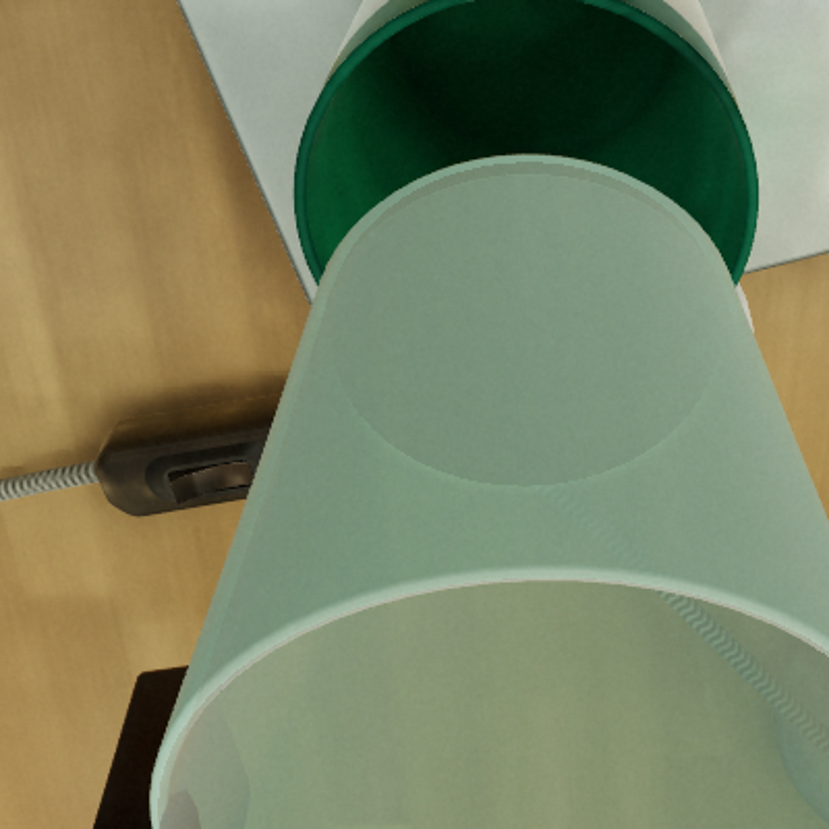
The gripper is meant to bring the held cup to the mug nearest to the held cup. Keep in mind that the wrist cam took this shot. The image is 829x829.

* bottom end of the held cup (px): x=525, y=331
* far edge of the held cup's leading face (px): x=519, y=483
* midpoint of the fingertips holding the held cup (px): x=543, y=632
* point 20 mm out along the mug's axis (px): x=523, y=273
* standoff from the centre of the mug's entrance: 37 mm
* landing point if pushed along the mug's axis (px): x=529, y=213

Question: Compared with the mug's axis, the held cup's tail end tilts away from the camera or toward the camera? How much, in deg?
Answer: away, 7°

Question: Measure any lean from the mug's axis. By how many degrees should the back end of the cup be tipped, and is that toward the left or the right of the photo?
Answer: 2°, toward the left.

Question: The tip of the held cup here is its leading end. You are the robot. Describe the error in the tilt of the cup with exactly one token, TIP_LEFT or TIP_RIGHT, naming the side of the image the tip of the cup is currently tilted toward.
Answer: TIP_LEFT
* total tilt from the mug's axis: 7°
